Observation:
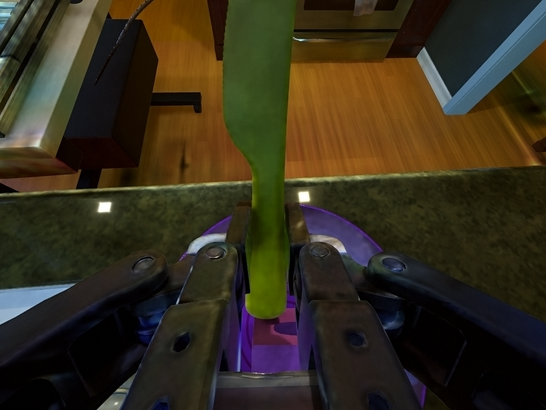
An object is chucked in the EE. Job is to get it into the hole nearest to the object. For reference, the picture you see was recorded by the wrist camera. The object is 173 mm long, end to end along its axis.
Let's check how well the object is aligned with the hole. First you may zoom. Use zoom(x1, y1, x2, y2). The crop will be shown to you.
zoom(150, 120, 370, 340)
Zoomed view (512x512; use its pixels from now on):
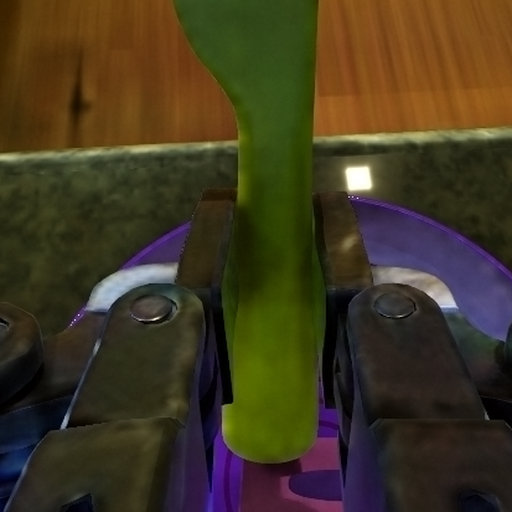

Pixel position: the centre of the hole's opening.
[339, 484]

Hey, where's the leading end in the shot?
[269, 457]

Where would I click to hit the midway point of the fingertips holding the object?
[271, 234]

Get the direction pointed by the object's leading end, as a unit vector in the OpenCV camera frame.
[-0.03, 0.88, 0.48]

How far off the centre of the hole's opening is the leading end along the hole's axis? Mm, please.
4.3 mm

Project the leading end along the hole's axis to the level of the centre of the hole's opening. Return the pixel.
[269, 473]

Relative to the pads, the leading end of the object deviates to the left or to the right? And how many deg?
1.7° left

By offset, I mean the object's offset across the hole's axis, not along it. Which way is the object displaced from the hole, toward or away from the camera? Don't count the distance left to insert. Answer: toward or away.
away

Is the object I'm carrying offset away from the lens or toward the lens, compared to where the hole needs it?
It's offset away from the lens.

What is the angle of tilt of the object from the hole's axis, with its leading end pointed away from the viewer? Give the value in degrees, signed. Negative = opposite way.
20.2

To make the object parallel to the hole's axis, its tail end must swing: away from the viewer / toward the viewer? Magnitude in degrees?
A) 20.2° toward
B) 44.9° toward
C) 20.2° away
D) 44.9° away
C

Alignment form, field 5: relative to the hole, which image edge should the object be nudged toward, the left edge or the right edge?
Right edge
